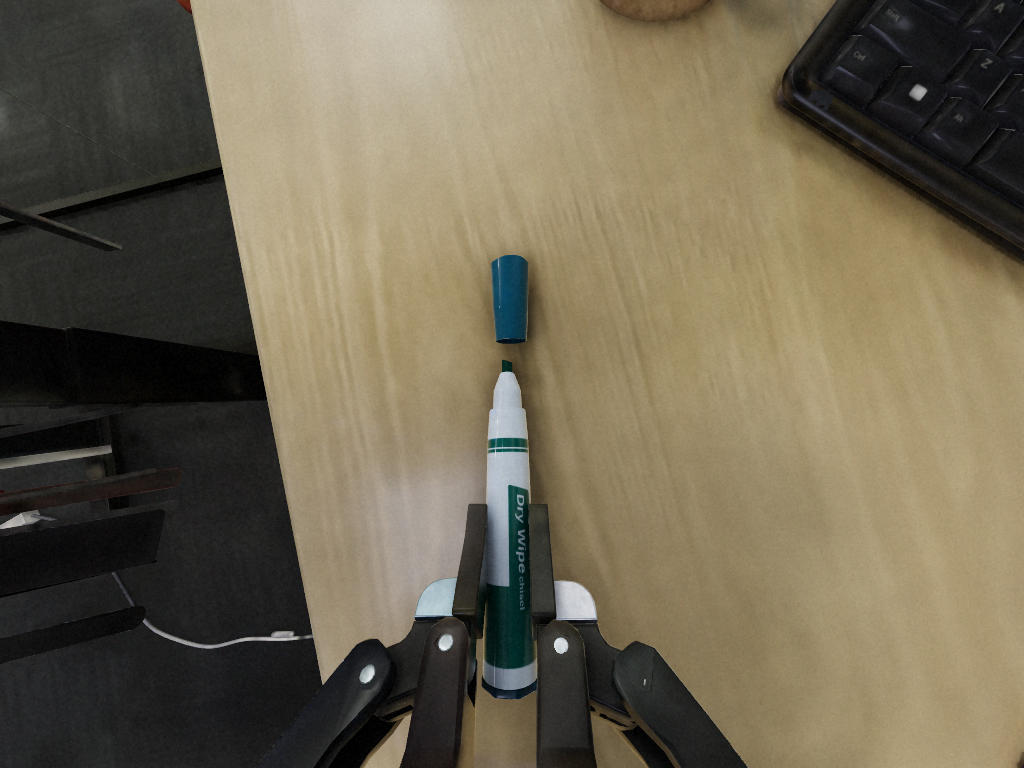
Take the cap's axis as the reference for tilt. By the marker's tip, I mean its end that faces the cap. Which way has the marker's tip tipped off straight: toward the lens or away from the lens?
Away from the lens, by 15°.

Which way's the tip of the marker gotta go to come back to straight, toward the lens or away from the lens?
Toward

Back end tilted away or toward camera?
toward

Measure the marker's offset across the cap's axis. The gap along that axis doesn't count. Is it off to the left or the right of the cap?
left

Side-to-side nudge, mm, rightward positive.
3 mm

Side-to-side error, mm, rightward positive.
-3 mm
